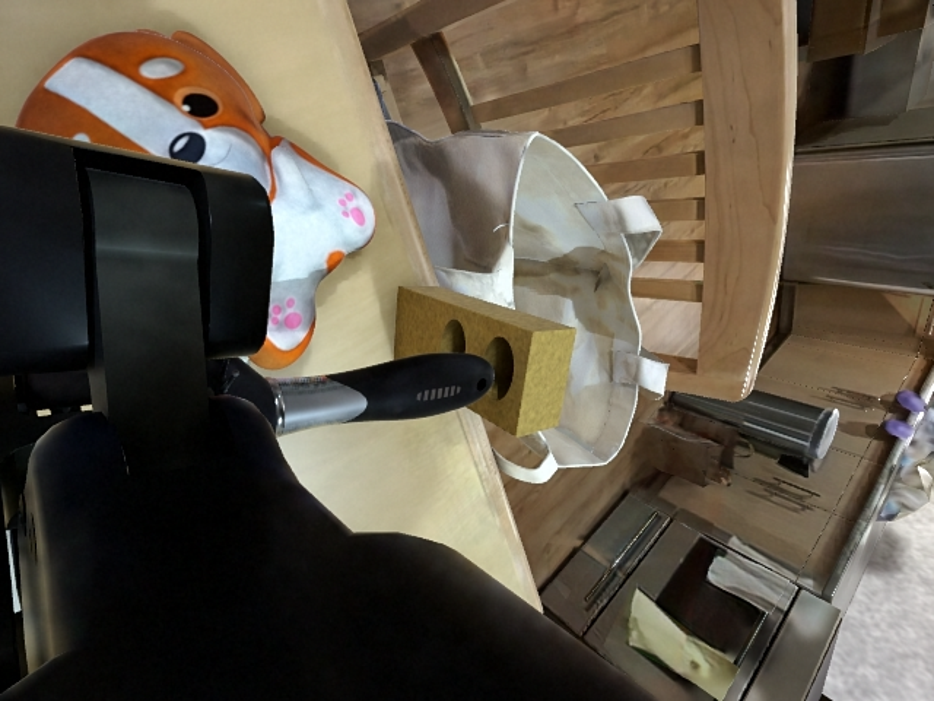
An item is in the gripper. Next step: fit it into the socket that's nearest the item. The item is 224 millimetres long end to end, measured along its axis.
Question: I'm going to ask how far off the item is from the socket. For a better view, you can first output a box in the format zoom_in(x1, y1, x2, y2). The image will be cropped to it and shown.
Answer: zoom_in(260, 200, 570, 510)
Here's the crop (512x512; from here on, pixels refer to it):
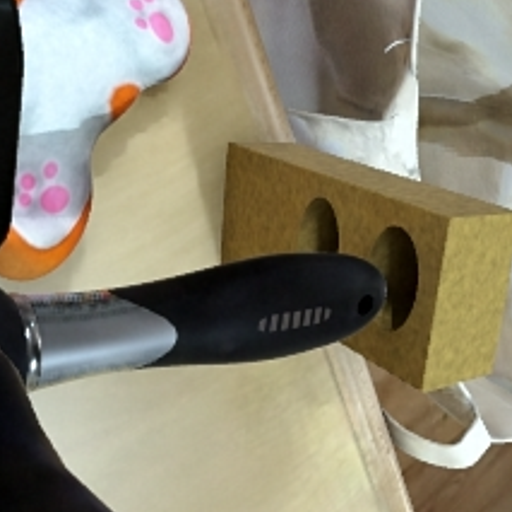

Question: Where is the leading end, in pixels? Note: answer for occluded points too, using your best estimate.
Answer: [383, 291]

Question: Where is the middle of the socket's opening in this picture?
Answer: [391, 279]

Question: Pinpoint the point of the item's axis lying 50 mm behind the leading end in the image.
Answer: [249, 312]

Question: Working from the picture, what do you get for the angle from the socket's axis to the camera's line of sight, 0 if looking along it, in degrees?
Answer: 47°

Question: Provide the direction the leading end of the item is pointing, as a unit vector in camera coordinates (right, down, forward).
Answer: [0.75, -0.08, 0.65]

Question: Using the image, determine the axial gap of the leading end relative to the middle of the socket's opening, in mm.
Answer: 2.3 mm

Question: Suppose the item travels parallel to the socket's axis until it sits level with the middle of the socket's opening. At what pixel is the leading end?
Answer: [388, 290]

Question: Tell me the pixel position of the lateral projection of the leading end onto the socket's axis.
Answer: [385, 280]

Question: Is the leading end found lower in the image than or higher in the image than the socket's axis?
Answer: Lower

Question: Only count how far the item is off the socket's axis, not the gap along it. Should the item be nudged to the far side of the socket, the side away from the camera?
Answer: No

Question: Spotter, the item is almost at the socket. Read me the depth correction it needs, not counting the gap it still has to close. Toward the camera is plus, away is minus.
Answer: +2.0 mm

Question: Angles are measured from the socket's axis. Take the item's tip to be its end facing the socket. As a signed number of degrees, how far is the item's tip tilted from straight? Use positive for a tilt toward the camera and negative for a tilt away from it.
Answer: -2°

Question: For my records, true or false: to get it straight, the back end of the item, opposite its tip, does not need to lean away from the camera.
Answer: False

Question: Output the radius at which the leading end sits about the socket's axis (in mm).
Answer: 3.9 mm
